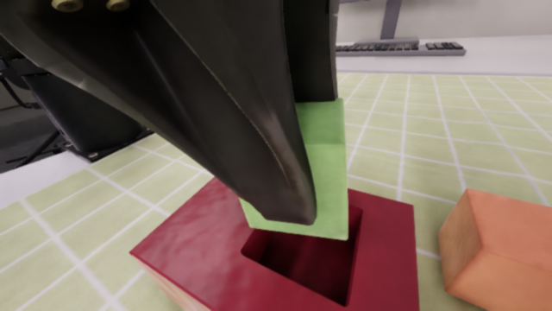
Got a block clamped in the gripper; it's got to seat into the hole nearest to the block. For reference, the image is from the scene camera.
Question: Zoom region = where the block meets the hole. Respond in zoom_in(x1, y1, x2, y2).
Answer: zoom_in(160, 41, 430, 311)
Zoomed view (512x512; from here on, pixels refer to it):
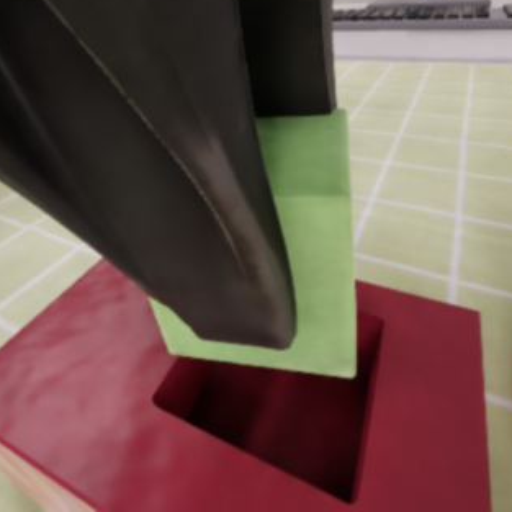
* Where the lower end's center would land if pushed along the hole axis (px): (268, 318)
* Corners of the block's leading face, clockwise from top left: (213, 243), (352, 247), (356, 379), (163, 353)
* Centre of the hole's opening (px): (277, 357)
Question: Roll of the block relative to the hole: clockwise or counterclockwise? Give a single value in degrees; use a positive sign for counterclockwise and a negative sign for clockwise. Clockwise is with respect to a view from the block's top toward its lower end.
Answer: 12
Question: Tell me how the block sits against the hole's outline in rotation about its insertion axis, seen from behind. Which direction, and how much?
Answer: Counterclockwise, 12 degrees
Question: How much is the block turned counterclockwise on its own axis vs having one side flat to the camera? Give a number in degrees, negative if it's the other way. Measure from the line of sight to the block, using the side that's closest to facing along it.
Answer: -14
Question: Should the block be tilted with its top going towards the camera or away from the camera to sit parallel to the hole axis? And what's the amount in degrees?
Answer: Towards, 1°
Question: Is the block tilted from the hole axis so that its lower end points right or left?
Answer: Right
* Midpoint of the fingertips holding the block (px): (277, 271)
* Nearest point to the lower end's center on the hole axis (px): (278, 332)
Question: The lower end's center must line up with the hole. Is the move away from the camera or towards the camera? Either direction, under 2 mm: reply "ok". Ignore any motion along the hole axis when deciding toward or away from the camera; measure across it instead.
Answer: Towards
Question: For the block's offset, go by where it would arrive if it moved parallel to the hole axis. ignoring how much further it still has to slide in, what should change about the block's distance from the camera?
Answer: make it closer
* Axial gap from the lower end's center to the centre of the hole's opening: 7 mm
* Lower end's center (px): (268, 294)
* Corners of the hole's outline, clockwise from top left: (234, 273), (390, 318), (355, 507), (146, 402)
